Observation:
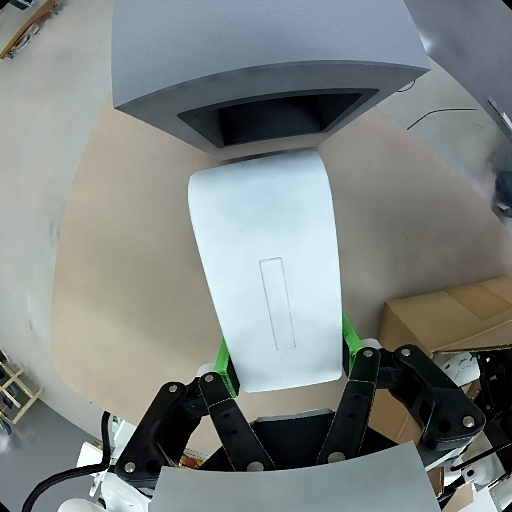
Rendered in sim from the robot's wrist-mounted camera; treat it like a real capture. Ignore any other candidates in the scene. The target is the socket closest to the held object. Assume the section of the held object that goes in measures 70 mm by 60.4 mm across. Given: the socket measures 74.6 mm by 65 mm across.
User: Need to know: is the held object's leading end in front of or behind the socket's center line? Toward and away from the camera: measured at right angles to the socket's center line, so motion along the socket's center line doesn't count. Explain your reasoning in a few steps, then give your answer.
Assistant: Leading end at (254, 161), socket at (276, 122)
Gap along the axis ≈ 17.3 mm
Pushed straight in, it lands at (248, 131)
Its miss has a component of 3.7 px away from the viewer
Scale that way ≈ 0.44 px/mm
Offset = 3.7 / 0.44 = 8.4 mm
Answer: behind
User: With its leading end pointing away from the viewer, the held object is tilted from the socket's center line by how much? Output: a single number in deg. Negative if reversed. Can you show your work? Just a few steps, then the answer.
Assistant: If it were straight, the held object would be seen about 84° from end-on
It's seen about 85° from end-on
Its back end leans 85 - 84 = 1° away from the viewer, so its leading end points toward the viewer
Answer: -1
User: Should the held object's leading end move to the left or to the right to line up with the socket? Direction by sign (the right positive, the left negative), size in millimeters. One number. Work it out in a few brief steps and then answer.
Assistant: Leading end at (254, 161), socket at (276, 122)
Gap along the axis ≈ 17.3 mm
Pushed straight in, it lands at (248, 131)
Its miss has a component of 28.8 px to the left
Scale that way ≈ 1.93 px/mm
Offset = 28.8 / 1.93 = 14.9 mm
Answer: 14.9
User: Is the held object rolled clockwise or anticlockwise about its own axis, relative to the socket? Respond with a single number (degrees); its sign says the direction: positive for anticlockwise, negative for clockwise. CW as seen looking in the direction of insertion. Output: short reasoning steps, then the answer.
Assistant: Across its leading end, its midline runs from (200, 173) to (308, 152)
Matched to the socket, that would run from (200, 173) to (308, 152)
So it's rolled about 0°
Answer: 0
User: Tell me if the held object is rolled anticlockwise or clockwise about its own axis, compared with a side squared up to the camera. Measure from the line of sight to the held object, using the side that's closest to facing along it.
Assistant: anticlockwise
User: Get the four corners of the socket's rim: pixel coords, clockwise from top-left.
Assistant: (192, 115), (364, 93), (321, 131), (224, 145)
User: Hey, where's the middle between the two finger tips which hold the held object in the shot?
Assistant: (285, 332)
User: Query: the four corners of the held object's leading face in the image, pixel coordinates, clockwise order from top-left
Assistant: (188, 172), (316, 147), (302, 156), (209, 174)
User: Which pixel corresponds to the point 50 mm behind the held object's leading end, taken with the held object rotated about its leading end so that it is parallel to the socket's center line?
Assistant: (269, 250)
